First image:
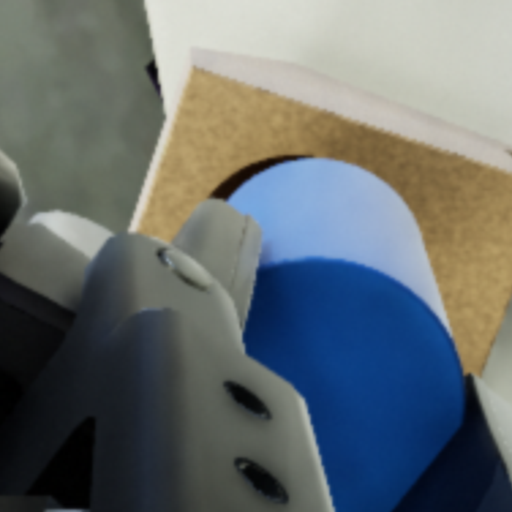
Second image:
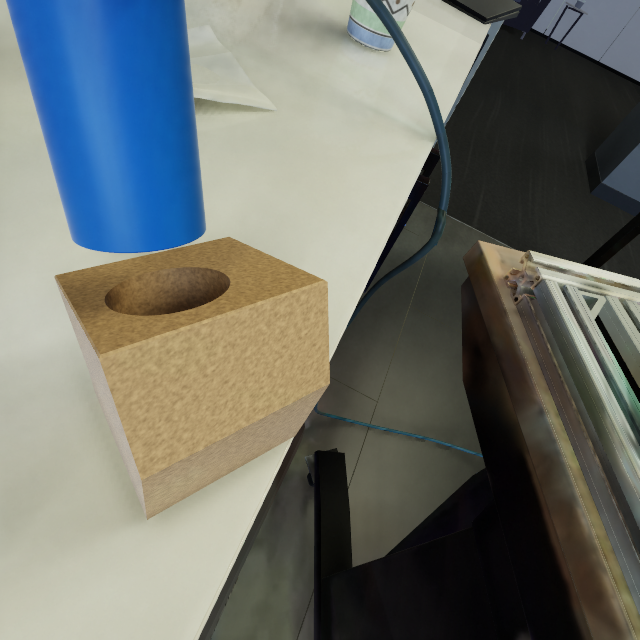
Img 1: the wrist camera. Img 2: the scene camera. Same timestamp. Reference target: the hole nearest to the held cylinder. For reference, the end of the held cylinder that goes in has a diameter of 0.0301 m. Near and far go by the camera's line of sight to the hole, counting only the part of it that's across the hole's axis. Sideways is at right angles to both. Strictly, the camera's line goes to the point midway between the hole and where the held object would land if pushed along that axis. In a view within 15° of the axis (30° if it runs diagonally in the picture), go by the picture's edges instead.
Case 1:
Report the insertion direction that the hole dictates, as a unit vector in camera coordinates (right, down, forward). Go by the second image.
[0.03, 0.88, 0.47]
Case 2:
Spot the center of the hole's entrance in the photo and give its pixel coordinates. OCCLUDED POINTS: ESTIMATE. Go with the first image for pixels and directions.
(292, 257)
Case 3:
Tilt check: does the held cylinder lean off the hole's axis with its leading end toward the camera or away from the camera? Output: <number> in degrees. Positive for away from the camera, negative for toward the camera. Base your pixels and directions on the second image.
3.8
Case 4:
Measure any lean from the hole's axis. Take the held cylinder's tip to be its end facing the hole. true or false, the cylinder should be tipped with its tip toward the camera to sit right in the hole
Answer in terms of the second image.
true
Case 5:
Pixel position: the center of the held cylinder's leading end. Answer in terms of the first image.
(314, 264)
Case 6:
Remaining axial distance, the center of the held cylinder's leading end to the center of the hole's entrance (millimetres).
16 mm
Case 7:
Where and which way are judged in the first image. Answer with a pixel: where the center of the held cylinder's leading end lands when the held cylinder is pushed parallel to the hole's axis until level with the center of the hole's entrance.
(304, 239)
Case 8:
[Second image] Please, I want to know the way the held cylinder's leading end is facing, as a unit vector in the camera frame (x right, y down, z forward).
[-0.05, 0.86, 0.51]
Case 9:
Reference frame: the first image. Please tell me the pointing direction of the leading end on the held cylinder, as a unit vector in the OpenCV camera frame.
[0.10, -0.19, 0.98]
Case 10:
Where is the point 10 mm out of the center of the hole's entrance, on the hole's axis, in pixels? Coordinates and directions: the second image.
(161, 251)
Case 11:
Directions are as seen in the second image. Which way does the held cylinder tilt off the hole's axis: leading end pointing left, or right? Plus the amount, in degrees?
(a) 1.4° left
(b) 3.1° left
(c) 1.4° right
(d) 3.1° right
b
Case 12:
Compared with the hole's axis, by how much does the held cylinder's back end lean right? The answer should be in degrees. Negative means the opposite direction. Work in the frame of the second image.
3.1
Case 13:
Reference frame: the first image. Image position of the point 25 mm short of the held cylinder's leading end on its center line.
(315, 313)
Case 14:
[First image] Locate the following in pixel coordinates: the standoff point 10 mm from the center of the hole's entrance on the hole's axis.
(298, 273)
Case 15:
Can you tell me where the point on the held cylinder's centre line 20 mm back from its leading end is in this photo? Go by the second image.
(125, 141)
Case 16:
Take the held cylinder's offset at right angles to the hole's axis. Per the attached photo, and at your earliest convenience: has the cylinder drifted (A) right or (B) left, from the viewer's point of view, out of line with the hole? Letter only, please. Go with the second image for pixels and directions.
B
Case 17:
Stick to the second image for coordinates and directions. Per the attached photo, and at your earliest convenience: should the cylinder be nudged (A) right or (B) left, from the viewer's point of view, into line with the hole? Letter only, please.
A
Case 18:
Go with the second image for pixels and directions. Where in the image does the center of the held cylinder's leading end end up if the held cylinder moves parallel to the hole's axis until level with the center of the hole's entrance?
(156, 290)
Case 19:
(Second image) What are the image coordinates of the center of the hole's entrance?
(169, 288)
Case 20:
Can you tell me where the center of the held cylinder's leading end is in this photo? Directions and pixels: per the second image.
(142, 231)
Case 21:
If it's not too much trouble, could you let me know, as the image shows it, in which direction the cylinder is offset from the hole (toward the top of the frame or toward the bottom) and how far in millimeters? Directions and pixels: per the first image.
Toward the top of the frame, 3 mm
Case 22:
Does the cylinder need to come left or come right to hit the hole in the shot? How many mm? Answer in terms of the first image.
Left, 2 mm
